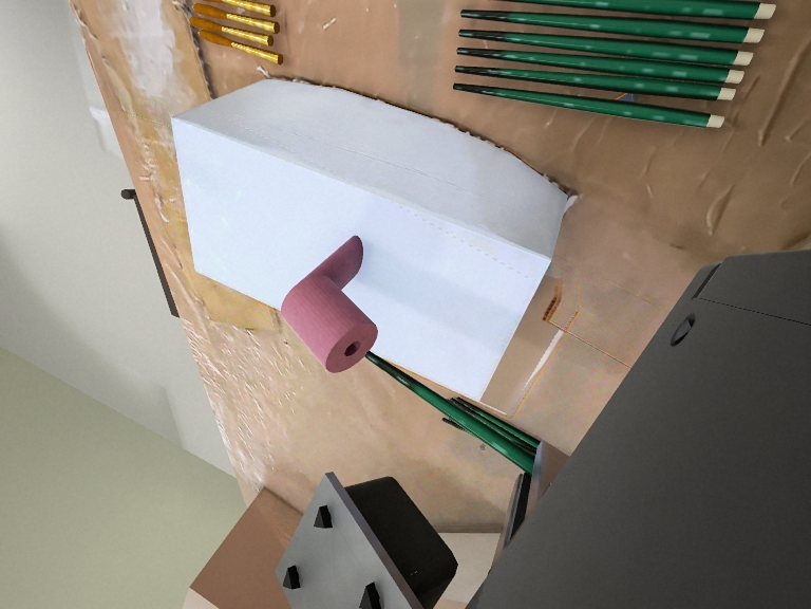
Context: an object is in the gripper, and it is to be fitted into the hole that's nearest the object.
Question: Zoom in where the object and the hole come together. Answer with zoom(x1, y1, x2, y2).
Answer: zoom(300, 310, 410, 420)
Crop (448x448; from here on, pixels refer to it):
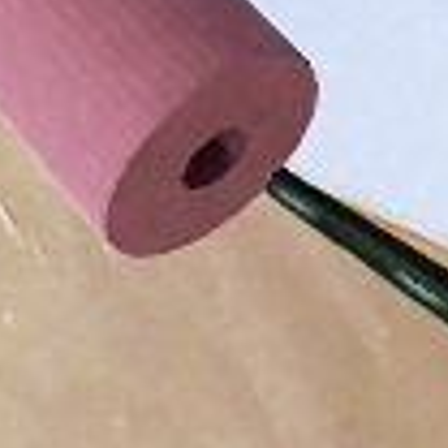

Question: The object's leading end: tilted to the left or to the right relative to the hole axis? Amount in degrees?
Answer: 12° left

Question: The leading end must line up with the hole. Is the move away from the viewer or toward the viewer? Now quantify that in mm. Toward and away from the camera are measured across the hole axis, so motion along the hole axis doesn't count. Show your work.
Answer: Leading end at (267, 176), hole at (215, 158)
Gap along the axis ≈ 7.0 mm
Pushed straight in, it lands at (226, 132)
Its miss has a component of 12.2 px toward the viewer
Scale that way ≈ 4.29 px/mm
Offset = 12.2 / 4.29 = 2.8 mm
So: 2.8 mm away

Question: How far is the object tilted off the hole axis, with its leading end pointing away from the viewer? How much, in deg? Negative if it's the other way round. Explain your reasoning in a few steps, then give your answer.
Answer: If it were straight, the object would be seen about 65° from end-on
It's seen about 71° from end-on
Its back end leans 71 - 65 = 6° away from the viewer, so its leading end points toward the viewer
So: -6

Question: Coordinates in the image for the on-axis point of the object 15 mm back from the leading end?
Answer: (383, 254)

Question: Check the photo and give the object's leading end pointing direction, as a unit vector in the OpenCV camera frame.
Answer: [-0.82, -0.49, 0.30]

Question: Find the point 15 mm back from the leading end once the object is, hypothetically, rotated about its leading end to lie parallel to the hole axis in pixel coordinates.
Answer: (359, 275)

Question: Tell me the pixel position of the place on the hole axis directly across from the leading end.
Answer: (256, 202)
